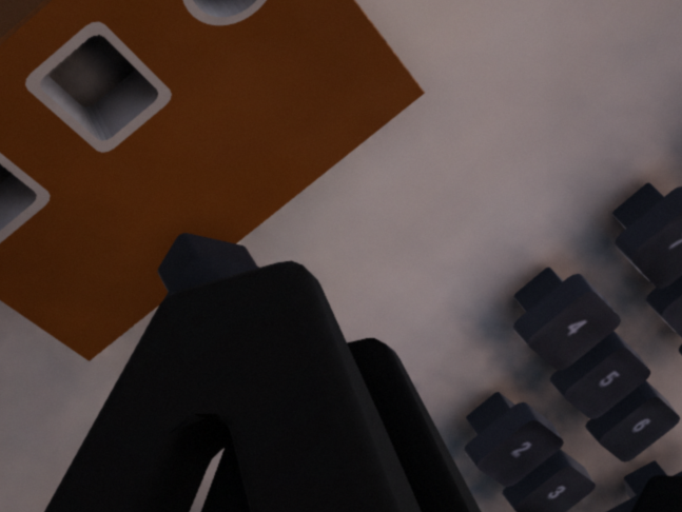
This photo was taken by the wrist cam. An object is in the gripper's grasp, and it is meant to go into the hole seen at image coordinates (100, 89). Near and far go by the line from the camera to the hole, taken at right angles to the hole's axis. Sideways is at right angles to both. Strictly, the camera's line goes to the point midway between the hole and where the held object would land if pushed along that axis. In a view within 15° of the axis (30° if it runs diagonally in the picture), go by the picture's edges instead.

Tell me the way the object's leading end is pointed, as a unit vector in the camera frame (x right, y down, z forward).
[-0.36, -0.59, 0.73]

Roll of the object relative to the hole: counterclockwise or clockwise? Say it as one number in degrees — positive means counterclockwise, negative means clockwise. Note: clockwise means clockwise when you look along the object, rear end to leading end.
+23.7

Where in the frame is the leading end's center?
[202, 260]

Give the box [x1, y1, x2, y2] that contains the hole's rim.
[35, 30, 162, 144]

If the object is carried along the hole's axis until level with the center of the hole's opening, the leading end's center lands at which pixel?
[142, 146]

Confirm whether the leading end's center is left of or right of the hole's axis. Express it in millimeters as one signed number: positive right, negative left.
+1

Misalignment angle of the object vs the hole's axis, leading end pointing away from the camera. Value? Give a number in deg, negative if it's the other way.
-0.8

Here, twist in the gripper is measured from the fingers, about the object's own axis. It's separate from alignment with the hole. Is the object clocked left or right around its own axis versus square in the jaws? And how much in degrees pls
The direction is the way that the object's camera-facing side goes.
Left, 23.9 deg

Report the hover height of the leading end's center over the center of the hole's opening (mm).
20 mm

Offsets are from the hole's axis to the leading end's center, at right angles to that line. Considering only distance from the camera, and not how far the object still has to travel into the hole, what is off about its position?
It is too far from the camera

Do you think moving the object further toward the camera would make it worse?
No

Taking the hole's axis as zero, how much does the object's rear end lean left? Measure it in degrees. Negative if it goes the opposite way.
-1.8
